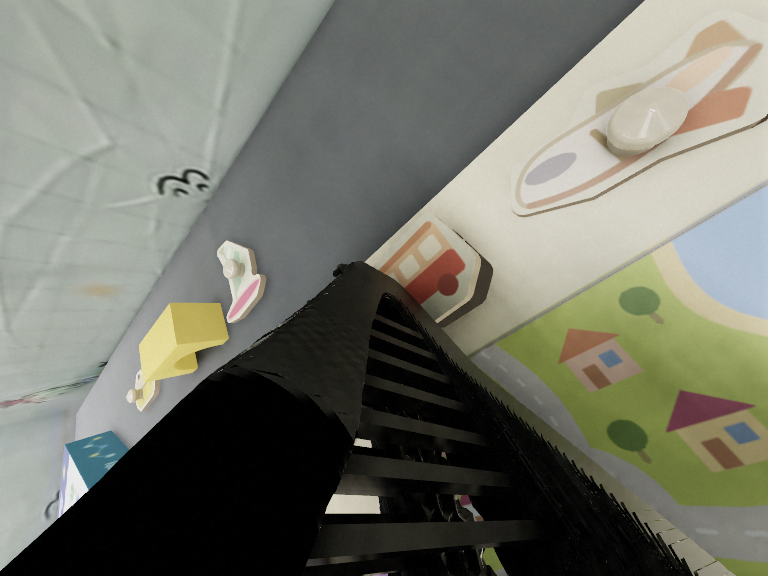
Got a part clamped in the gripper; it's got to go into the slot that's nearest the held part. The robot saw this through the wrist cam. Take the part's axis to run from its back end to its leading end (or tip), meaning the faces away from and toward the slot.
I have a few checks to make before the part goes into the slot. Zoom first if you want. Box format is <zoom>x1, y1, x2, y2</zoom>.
<zoom>230, 160, 540, 470</zoom>
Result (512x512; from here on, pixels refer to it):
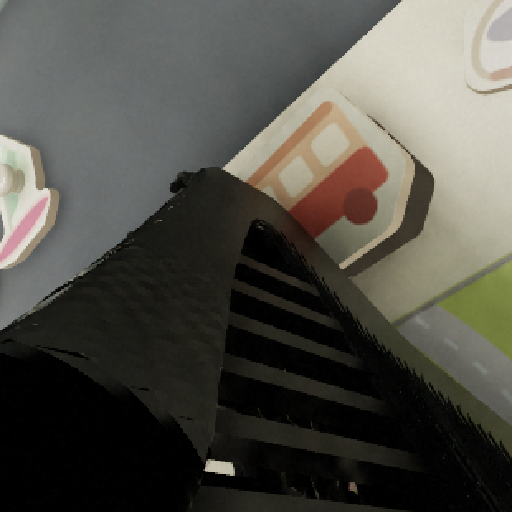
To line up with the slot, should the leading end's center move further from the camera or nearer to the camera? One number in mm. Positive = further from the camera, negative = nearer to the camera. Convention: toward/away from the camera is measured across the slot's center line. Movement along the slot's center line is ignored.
-0.5
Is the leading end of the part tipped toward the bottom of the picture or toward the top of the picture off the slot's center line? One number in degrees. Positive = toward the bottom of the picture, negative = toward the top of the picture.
1
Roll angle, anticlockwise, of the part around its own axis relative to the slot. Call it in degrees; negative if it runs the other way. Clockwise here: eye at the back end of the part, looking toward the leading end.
1
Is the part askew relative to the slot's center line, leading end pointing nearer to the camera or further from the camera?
Nearer
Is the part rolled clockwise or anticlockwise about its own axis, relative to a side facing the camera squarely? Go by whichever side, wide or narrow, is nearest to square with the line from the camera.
Anticlockwise
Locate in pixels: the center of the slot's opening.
(289, 242)
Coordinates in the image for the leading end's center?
(264, 241)
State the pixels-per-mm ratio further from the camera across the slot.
4.1
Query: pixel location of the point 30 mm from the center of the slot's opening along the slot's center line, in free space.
(206, 243)
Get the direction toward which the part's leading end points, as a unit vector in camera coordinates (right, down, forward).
[0.64, 0.07, 0.76]
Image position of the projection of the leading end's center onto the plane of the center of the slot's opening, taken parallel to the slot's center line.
(287, 241)
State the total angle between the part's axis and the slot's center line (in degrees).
9
